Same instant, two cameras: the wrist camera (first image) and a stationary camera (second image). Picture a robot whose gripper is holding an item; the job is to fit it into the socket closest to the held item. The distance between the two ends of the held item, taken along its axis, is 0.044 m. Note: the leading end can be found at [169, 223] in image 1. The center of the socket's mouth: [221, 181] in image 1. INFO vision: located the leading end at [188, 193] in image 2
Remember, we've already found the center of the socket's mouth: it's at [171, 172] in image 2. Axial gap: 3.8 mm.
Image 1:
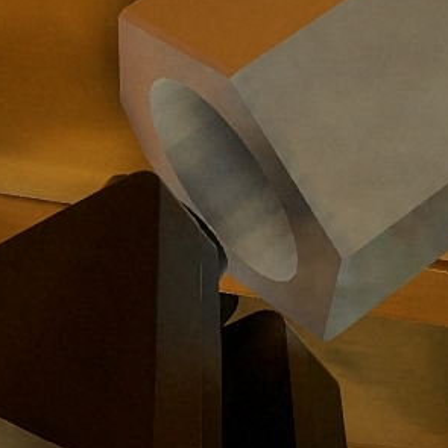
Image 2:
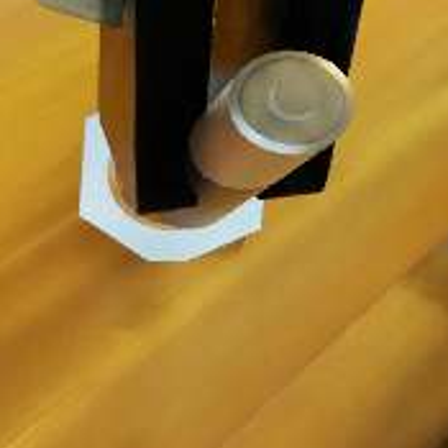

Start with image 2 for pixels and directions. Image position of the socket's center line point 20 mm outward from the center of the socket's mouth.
[173, 180]

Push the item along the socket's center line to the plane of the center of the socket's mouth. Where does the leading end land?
[188, 191]

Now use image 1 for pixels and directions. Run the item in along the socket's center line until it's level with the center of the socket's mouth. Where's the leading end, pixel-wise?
[211, 193]

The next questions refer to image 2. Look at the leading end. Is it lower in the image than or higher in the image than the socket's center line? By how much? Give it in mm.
Lower, 2.4 mm

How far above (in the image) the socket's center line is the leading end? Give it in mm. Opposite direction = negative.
-2.4

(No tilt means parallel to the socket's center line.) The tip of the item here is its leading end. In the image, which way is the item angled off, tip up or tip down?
Tip down

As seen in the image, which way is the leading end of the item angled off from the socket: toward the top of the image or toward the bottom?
bottom

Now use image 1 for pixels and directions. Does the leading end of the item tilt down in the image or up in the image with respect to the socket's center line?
Up

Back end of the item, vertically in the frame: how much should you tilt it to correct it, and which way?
17°, up
